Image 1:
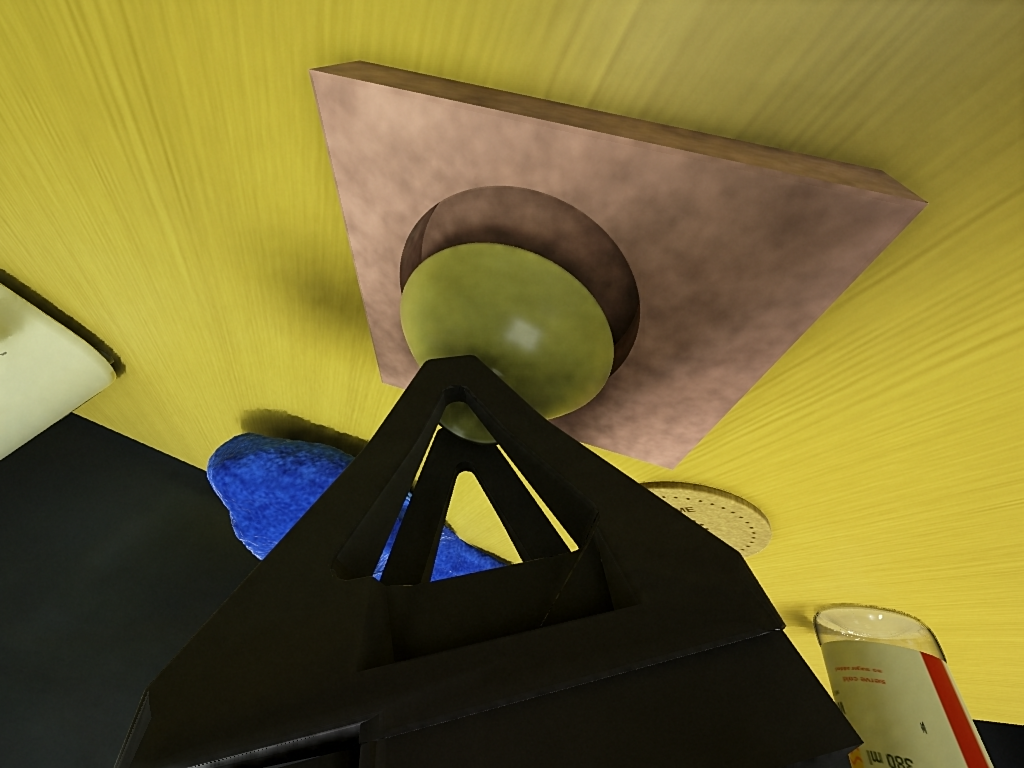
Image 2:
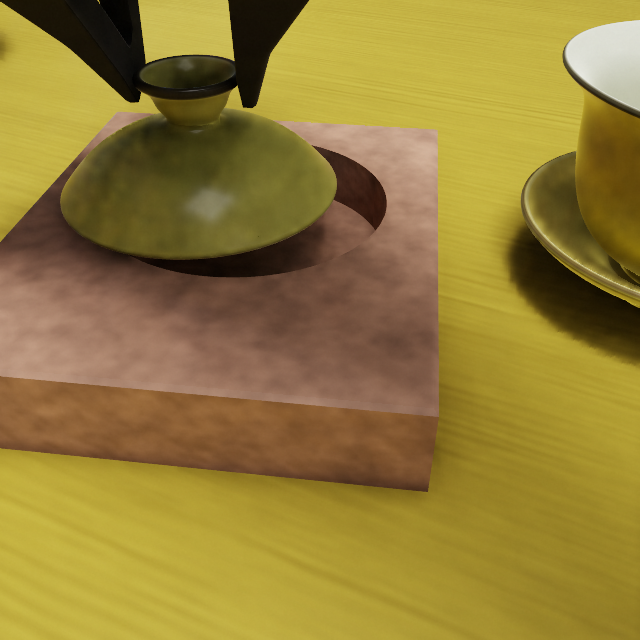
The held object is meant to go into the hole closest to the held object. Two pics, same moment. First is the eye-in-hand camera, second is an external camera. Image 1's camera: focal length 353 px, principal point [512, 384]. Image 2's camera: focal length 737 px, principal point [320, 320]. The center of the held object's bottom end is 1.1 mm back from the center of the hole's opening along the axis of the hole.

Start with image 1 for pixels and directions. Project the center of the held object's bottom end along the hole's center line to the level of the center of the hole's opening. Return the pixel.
[503, 344]

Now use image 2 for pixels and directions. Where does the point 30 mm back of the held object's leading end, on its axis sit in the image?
[189, 82]

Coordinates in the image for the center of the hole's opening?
[244, 197]

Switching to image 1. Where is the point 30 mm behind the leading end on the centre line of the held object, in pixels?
[473, 410]

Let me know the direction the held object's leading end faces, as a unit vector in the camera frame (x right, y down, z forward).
[0.27, -0.71, 0.65]

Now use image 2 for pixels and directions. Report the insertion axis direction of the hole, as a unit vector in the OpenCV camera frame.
[-0.01, 0.79, 0.61]

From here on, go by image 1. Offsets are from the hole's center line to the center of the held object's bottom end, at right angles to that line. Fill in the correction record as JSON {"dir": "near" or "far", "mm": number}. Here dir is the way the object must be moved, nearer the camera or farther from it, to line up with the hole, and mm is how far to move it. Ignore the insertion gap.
{"dir": "near", "mm": 13}

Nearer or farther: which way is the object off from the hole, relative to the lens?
Farther

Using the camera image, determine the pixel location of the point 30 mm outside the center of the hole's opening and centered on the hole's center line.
[482, 381]

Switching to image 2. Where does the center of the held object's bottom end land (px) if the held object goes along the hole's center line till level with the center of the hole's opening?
[202, 191]

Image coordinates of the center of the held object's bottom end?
[201, 188]

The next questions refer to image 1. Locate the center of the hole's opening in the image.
[512, 317]

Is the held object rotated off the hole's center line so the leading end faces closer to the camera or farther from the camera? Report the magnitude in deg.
closer, 1°

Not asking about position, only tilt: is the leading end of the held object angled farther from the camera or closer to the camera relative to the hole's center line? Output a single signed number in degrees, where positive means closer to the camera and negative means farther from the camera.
1

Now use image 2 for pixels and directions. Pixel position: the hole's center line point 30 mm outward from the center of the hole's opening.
[237, 91]

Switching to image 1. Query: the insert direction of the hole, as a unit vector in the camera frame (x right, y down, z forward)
[0.27, -0.70, 0.66]

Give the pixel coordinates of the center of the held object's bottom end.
[502, 346]
